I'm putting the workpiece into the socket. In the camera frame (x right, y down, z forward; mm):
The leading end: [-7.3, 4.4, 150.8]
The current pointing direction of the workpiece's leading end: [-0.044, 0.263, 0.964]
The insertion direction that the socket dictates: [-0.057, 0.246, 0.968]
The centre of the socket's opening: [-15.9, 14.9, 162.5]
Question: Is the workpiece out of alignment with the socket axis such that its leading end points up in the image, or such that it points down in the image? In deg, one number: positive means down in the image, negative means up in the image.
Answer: 1

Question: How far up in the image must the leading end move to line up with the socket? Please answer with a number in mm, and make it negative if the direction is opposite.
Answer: -7.2

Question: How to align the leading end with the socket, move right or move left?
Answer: left

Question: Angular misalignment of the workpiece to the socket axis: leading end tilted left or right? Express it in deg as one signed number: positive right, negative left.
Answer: 1
